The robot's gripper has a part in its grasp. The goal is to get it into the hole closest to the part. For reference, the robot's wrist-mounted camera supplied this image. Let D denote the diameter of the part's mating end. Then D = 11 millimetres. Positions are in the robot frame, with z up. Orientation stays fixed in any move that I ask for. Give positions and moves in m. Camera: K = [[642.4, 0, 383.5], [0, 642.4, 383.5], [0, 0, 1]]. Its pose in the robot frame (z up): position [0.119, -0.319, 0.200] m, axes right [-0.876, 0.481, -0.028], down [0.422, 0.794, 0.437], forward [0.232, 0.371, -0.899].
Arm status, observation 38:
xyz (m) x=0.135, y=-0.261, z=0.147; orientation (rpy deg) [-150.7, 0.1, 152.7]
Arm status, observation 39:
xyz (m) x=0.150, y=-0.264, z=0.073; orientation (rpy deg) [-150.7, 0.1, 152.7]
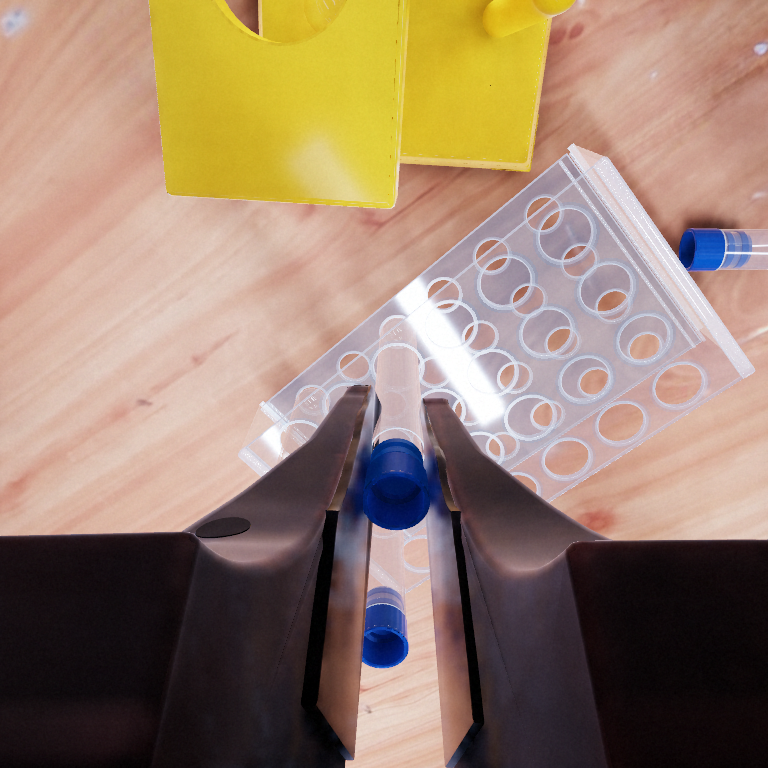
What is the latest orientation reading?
[-150.7, 0.1, 152.7]
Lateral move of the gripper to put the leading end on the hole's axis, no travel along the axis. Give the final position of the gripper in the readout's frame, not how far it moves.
x=0.150, y=-0.263, z=0.073
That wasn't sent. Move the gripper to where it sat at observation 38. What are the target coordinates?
x=0.135, y=-0.261, z=0.147
